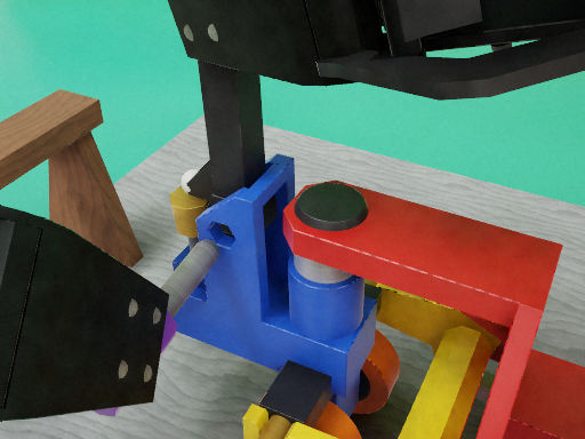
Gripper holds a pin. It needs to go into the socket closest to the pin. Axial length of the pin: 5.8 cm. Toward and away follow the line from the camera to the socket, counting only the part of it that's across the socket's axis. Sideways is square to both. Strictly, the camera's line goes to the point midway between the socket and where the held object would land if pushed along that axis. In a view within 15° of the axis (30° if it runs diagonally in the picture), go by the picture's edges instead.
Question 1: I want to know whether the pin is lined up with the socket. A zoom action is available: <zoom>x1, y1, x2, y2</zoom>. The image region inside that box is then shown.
<zoom>140, 190, 270, 320</zoom>
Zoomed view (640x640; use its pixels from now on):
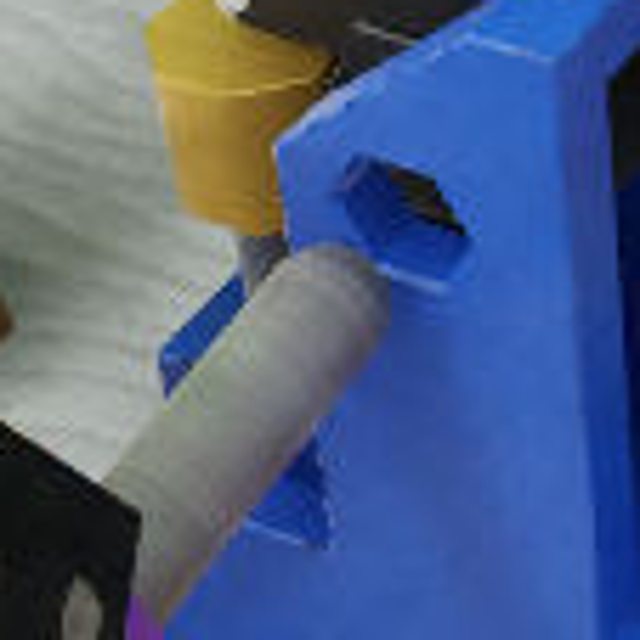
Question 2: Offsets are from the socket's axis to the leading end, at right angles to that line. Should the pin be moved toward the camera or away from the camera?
toward the camera
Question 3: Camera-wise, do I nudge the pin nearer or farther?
nearer
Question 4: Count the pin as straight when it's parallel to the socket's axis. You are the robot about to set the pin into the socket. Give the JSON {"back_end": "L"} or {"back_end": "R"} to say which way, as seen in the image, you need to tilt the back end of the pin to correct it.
{"back_end": "L"}
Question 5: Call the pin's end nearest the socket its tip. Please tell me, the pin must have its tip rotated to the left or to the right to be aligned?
To the right.
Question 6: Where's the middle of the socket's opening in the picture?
(401, 224)
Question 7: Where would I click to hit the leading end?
(350, 279)
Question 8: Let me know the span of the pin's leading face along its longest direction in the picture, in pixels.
116
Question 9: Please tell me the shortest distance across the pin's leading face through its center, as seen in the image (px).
68
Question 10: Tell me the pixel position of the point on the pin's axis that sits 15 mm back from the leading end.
(220, 441)
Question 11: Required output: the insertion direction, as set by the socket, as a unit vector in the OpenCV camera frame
[0.46, -0.55, 0.69]
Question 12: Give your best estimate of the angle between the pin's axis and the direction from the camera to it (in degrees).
54
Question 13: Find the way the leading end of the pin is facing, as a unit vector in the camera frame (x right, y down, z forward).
[0.43, -0.61, 0.66]
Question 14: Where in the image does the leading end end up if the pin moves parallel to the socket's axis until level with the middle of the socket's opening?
(362, 266)
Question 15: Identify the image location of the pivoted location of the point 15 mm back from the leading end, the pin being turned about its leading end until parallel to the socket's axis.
(210, 427)
